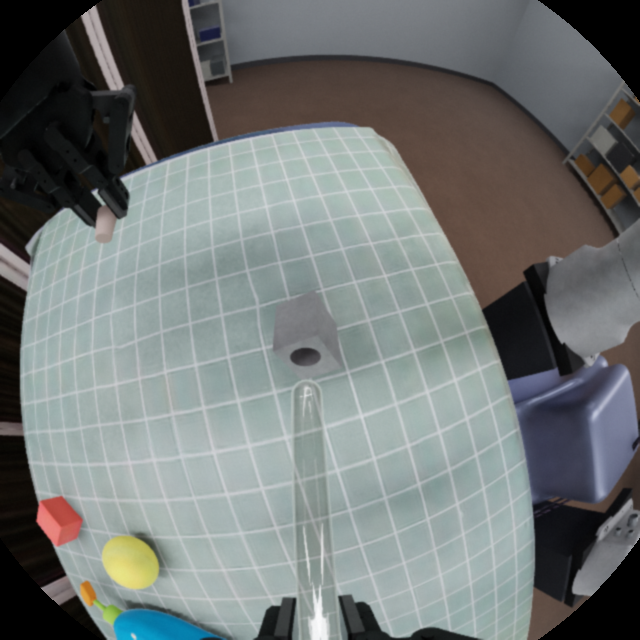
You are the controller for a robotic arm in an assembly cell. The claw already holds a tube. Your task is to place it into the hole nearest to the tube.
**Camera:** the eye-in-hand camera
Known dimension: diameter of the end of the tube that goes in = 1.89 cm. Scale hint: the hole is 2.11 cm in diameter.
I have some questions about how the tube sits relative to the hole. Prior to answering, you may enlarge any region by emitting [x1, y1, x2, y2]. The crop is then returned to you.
[250, 310, 410, 470]
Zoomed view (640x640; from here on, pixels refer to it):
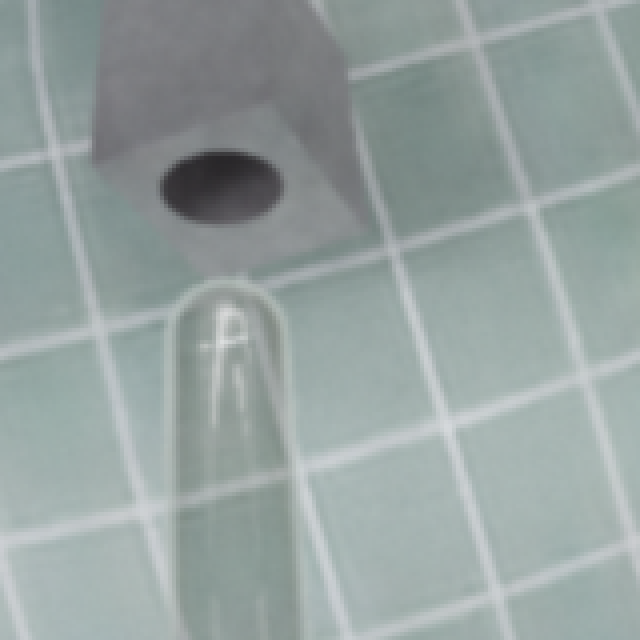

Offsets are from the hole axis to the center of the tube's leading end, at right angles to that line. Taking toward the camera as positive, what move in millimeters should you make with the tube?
-2.2 mm

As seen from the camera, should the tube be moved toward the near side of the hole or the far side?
far

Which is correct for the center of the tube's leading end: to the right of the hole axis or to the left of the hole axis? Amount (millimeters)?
Left, 0.1 mm

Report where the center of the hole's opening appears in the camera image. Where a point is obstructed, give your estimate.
[222, 189]

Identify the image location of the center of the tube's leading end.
[225, 287]

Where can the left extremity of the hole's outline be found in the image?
[160, 191]

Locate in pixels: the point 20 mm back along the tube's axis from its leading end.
[229, 400]

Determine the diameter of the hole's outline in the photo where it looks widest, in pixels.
123 px

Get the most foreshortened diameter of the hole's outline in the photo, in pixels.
73 px

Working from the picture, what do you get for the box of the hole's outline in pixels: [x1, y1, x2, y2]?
[160, 151, 283, 224]

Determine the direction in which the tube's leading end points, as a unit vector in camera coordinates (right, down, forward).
[-0.06, -0.71, 0.71]

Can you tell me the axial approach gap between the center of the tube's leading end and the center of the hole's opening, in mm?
21.1 mm

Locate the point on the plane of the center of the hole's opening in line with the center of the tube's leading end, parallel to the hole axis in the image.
[221, 181]
